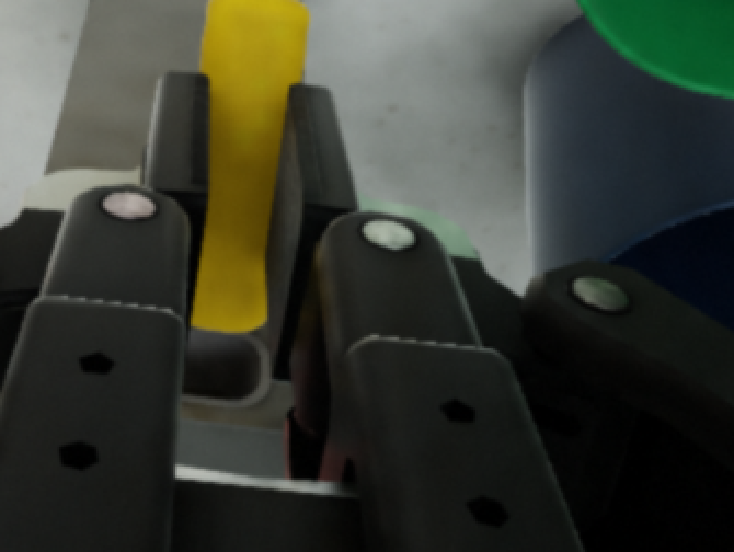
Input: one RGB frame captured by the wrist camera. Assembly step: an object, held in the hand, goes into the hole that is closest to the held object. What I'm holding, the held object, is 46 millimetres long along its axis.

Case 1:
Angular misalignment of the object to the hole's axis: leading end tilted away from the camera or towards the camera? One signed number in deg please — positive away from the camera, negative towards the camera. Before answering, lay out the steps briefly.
If it were straight, the object would be seen about 39° from end-on
It's seen about 72° from end-on
Its tail end leans 72 - 39 = 33° away from the camera, so its leading end points towards the camera
Answer: -33
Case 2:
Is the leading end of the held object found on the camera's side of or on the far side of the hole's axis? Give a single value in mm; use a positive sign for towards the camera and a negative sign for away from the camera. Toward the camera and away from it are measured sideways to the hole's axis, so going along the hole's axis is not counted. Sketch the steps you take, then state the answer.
Leading end at (215, 326), hole at (207, 363)
Gap along the axis ≈ 13.0 mm
Pushed straight in, it lands at (204, 385)
Its miss has a component of 22.2 px towards the camera
Scale that way ≈ 5.84 px/mm
Offset = 22.2 / 5.84 = 3.8 mm
Answer: 3.8
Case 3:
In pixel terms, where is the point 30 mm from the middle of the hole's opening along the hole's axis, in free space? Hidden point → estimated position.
(234, 218)
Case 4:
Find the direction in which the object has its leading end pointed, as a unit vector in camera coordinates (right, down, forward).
[-0.13, 0.99, 0.07]
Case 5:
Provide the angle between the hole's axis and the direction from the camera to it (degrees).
37 degrees
